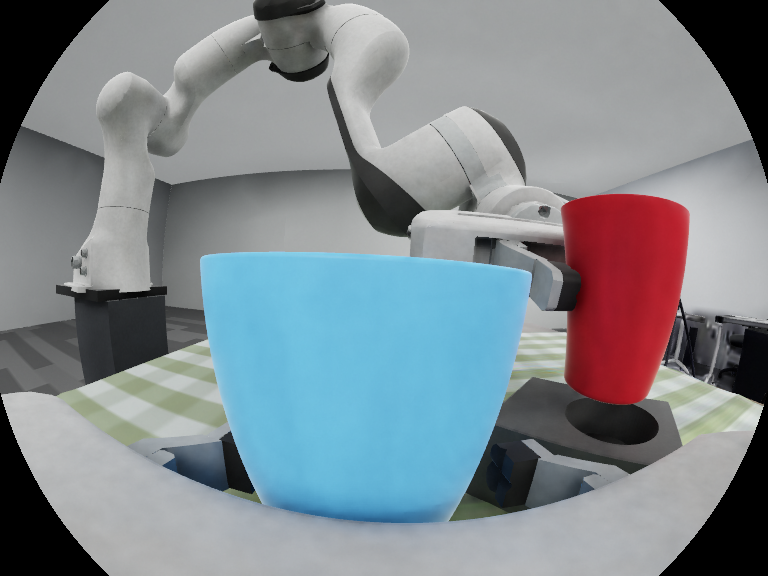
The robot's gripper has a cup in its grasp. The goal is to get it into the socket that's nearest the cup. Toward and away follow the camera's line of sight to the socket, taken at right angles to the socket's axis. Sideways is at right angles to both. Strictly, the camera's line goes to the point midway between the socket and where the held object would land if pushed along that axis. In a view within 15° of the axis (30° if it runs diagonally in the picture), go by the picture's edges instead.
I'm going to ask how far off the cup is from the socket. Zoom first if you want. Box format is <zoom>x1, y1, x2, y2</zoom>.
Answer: <zoom>368, 100, 768, 500</zoom>
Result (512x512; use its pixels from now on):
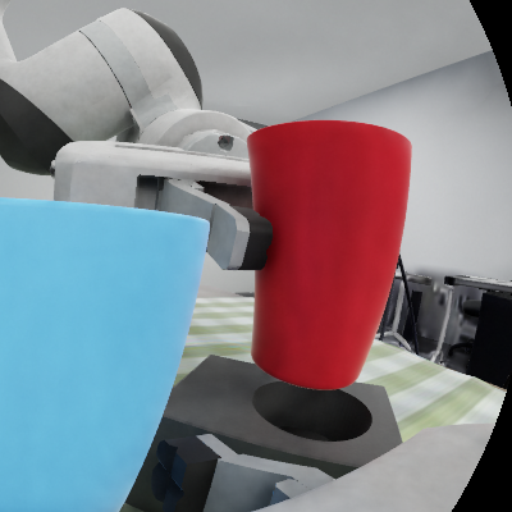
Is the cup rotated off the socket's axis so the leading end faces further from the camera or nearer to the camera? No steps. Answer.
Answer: Further
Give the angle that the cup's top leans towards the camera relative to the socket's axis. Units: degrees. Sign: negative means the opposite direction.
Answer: 2
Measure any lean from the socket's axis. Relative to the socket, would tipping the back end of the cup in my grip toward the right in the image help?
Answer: No
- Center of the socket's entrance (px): (313, 406)
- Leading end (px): (304, 364)
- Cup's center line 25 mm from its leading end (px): (319, 300)
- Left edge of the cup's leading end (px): (251, 351)
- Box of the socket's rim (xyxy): [252, 380, 371, 441]
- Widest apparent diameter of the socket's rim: 123 px
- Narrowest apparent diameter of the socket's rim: 56 px
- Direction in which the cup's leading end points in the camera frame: [-0.04, 0.99, 0.10]
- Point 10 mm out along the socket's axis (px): (320, 383)
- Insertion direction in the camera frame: [-0.05, 1.00, 0.05]
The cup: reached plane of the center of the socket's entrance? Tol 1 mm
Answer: No
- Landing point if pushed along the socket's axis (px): (294, 403)
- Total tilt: 3 degrees
